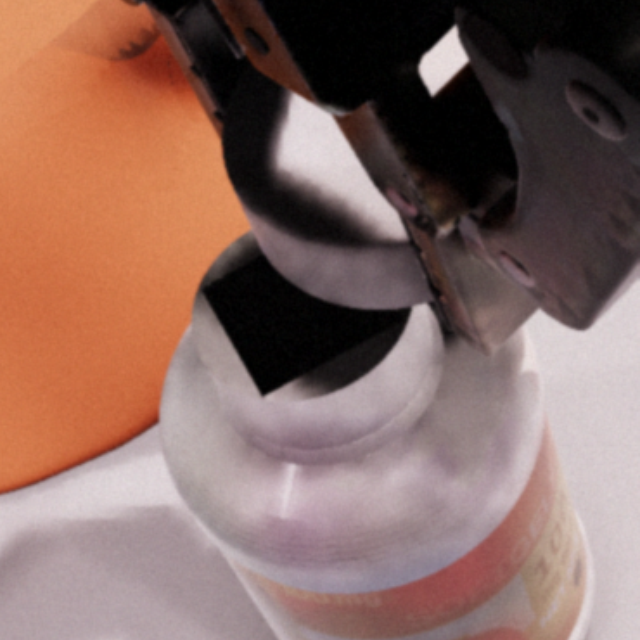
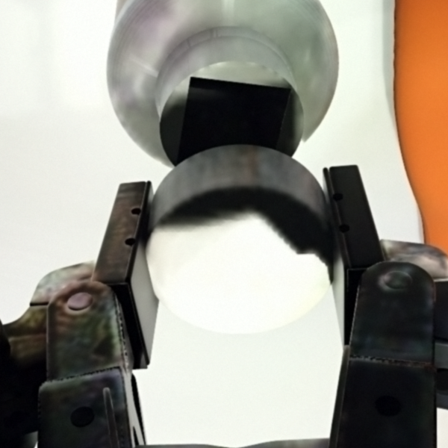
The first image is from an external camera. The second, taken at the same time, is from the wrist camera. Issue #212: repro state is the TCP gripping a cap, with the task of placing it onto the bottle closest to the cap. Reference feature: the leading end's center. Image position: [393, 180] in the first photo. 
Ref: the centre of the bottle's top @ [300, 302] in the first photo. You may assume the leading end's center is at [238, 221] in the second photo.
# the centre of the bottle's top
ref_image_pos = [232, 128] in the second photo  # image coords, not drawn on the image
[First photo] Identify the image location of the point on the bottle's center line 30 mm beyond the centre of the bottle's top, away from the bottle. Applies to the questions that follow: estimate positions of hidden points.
[238, 167]

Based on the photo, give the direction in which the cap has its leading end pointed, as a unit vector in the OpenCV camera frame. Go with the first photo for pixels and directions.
[0.32, 0.50, 0.80]

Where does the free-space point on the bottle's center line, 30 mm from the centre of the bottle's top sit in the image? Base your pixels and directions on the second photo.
[247, 212]

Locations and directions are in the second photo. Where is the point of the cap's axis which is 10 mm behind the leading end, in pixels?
[239, 250]

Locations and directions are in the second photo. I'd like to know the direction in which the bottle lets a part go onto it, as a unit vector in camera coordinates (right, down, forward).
[-0.04, -0.61, 0.79]

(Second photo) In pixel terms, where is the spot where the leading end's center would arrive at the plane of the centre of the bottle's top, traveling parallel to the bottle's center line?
[235, 200]

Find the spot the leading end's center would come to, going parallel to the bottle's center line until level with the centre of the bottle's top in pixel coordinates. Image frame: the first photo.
[405, 216]

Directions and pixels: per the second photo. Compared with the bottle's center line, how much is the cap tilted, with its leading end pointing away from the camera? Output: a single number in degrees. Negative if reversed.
1

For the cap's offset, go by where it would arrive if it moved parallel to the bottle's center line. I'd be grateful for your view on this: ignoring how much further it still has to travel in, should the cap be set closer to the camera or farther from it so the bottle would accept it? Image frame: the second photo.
closer

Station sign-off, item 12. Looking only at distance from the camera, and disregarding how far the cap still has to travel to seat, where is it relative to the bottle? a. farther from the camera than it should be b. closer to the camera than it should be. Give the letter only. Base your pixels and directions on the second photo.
a

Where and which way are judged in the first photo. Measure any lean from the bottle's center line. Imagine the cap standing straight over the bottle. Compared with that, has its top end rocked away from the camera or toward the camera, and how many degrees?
Toward the camera, 4 degrees.
